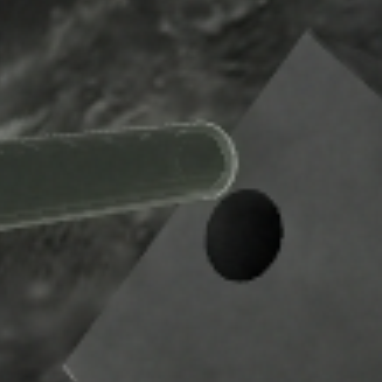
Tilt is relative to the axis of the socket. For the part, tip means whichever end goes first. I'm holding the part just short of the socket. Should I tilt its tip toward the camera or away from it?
Toward the camera.

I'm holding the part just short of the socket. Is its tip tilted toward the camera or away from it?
Away from the camera.

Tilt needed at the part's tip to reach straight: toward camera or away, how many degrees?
Toward, 11°

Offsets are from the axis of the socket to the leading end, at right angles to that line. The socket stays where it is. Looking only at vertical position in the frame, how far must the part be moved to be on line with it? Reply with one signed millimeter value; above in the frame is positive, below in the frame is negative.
-7.6 mm

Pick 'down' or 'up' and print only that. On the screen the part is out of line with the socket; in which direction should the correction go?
down

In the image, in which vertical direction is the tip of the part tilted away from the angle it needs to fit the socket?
Up

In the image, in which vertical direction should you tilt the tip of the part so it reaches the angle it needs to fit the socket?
Down
